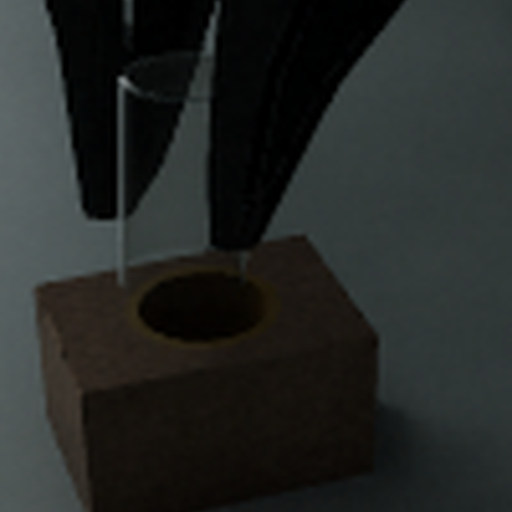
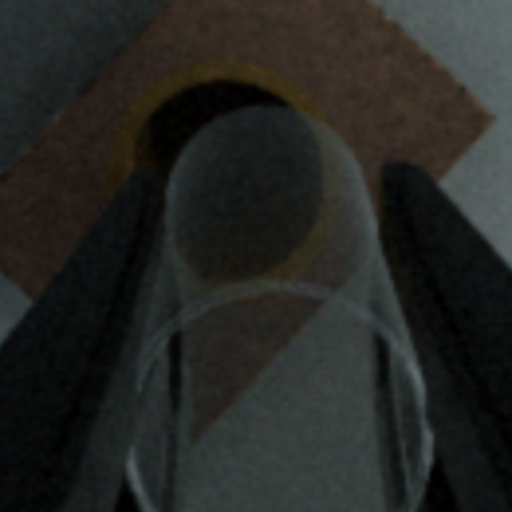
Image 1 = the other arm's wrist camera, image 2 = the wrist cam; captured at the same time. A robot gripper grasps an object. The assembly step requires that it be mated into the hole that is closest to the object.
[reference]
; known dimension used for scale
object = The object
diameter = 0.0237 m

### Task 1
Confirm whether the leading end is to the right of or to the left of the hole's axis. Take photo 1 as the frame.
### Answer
left
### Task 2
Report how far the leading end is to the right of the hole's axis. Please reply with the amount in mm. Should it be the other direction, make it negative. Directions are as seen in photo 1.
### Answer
-3.6
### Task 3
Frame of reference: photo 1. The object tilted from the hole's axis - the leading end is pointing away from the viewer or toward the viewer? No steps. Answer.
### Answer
toward
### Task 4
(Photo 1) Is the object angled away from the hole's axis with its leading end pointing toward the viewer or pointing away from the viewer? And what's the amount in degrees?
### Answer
toward, 2.9°
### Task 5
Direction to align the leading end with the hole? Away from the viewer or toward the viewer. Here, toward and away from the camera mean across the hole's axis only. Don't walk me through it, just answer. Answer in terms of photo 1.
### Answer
toward
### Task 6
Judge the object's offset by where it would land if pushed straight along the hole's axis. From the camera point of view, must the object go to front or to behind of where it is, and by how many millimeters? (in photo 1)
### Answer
To front, 3.8 mm
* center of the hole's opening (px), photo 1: (203, 305)
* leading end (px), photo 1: (183, 276)
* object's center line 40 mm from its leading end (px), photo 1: (184, 77)
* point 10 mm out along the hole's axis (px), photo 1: (201, 260)
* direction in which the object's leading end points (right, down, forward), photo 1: [-0.10, 0.79, 0.61]
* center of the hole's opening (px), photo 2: (225, 179)
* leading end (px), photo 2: (266, 204)
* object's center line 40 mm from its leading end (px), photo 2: (276, 434)
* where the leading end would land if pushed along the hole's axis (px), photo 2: (265, 191)
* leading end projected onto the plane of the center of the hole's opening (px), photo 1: (183, 296)
